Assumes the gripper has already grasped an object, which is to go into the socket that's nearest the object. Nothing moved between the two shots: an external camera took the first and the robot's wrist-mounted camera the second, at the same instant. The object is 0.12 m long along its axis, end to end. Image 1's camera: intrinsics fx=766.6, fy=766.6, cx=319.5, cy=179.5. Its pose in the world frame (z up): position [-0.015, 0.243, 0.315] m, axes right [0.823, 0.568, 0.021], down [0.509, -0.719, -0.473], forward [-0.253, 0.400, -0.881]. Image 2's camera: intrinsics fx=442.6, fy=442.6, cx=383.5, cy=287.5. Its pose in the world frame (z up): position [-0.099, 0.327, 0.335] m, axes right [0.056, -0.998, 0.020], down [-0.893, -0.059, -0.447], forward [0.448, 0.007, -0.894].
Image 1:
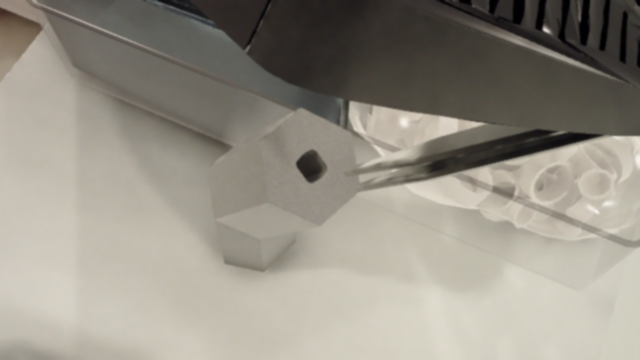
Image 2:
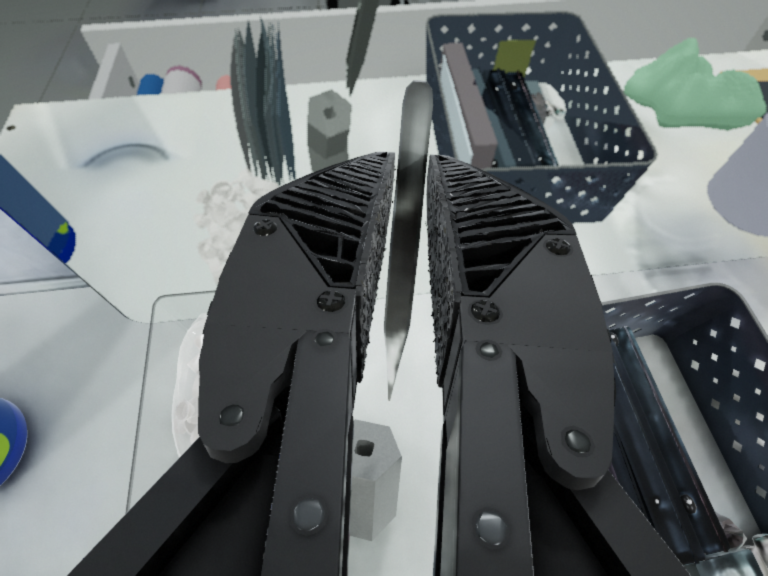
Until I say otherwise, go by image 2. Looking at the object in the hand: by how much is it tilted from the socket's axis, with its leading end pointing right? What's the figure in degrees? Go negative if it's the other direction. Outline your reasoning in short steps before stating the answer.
Leading end at [390, 395]
50 mm back along its center line: [399, 294]
If it were straight, that would be at [397, 295]
The difference has a component of 2.0 px right
At about 2.79 px/mm, that's 2.0 / 2.79 = 0.7 mm
Its tail end leans asin(0.7 / 50) = 1° that way, so its leading end points left
Final answer: -1
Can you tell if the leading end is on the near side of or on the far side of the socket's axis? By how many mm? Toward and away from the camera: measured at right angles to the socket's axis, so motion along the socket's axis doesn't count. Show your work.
Image 2: leading end at [390, 395], socket at [364, 447]
Image 1: leading end at [351, 180], socket at [311, 166]
Let g be the gap along the axis, d the offset away from image 2's camera, and s the offset to the right in image 2
s ≈ 10.1 mm
In image 2 it looks 20.9 mm out along the axis: 0.61 g + 0.79 d - 0.03 s = 20.9
In image 1 it looks 6.7 mm across the axis (down is positive): 0.88 d + 0.47 s = 6.7
Solving: g = 31.9 mm, d = 2.2 mm
Final answer: Far side, 2.2 mm
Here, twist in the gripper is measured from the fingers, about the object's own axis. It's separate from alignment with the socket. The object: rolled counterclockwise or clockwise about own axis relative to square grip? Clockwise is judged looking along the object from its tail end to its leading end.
Clockwise
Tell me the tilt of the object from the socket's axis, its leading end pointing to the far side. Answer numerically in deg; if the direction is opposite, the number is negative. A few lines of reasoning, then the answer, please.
If it were straight, the object would be seen about 44° from end-on
It's seen about 45° from end-on
Its tail end leans 45 - 44 = 1° to the far side, so its leading end points to the near side
Final answer: -1
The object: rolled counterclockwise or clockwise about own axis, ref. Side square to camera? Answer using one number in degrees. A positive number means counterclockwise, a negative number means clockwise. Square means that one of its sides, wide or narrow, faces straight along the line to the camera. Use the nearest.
-7
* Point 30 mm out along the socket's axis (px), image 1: [363, 146]
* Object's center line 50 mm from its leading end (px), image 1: [479, 147]
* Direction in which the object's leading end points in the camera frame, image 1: [-0.44, 0.13, 0.89]
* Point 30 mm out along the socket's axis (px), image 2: [365, 401]
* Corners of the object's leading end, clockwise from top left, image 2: [390, 389], [393, 390], [390, 401], [387, 400]
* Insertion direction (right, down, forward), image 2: [-0.04, 0.84, 0.54]
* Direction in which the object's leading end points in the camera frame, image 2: [-0.06, 0.85, 0.53]
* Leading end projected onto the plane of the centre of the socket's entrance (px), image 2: [386, 445]
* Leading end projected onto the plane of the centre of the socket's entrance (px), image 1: [297, 197]
